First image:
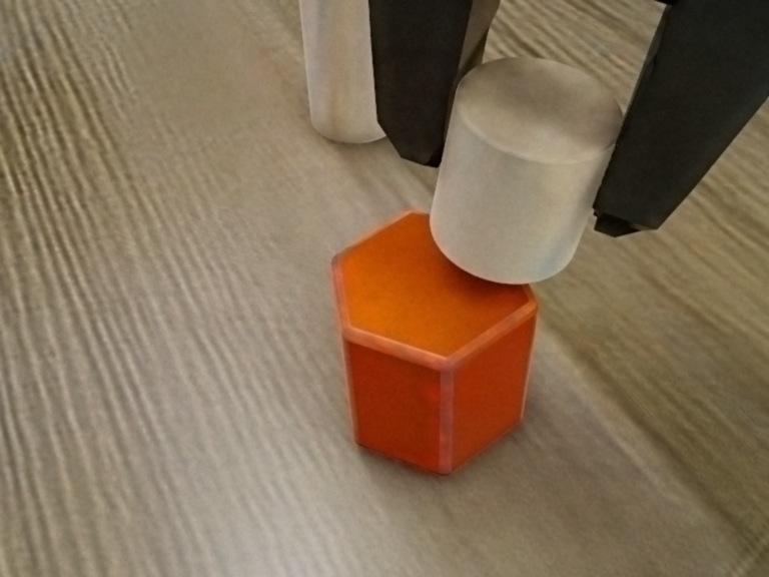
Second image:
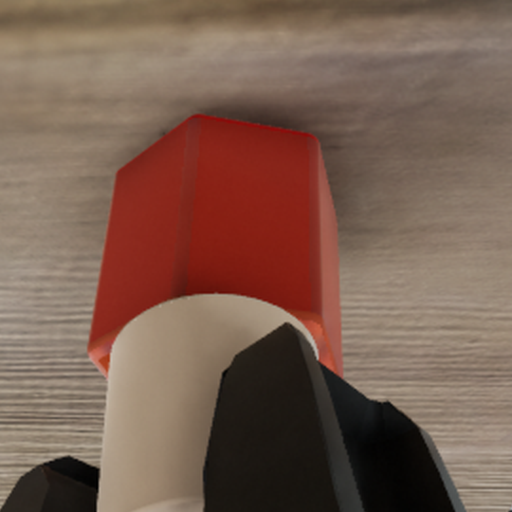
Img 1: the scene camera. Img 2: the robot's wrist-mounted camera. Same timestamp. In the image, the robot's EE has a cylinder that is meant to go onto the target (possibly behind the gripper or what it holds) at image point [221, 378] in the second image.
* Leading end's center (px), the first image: (502, 229)
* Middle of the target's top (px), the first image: (431, 279)
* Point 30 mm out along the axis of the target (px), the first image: (432, 160)
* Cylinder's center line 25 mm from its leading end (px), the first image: (531, 127)
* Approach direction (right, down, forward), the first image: [0.04, 0.67, 0.74]
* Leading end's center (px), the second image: (215, 362)
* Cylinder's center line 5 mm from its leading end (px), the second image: (215, 391)
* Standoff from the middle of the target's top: 7 mm
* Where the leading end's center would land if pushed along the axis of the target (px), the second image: (217, 323)
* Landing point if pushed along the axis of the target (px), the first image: (500, 253)
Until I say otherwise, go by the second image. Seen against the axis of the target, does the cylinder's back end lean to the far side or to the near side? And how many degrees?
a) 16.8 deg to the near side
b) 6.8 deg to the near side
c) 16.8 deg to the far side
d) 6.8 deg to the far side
b
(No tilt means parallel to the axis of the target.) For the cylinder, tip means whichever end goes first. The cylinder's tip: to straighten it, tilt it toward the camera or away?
Toward, by 6.8°.
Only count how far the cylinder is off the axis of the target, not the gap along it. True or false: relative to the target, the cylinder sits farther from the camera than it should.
False
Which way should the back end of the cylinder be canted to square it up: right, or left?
It should be canted left.
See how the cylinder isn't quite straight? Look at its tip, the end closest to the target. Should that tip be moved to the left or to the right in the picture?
Right
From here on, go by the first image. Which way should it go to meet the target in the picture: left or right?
Left
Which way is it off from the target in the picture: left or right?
Right
